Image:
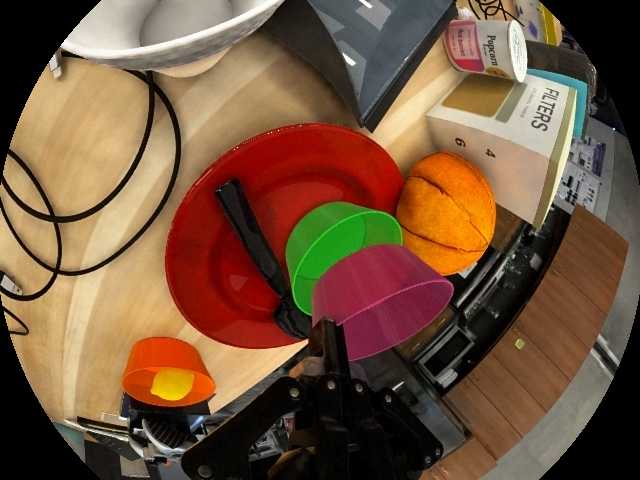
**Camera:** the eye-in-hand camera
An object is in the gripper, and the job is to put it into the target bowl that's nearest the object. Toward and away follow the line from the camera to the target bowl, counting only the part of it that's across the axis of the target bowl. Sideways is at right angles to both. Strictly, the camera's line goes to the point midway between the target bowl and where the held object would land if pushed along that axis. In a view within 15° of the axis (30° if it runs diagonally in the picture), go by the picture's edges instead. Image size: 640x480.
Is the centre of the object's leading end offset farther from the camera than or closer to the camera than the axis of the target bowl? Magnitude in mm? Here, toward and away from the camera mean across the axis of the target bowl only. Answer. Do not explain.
farther, 2 mm

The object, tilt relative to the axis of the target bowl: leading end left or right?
right

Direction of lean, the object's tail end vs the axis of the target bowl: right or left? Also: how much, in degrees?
left, 14°

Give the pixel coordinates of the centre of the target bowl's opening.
(353,271)

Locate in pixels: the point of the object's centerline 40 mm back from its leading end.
(383,321)

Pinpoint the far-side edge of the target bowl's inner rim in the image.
(373,292)

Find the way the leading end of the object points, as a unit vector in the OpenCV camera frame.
[-0.27, -0.65, 0.71]

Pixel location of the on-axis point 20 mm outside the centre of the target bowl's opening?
(366,284)

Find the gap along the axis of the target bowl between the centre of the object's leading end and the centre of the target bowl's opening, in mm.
16 mm

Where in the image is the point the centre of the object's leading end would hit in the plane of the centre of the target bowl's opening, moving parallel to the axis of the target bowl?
(354,272)

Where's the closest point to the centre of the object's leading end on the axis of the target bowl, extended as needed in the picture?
(363,281)
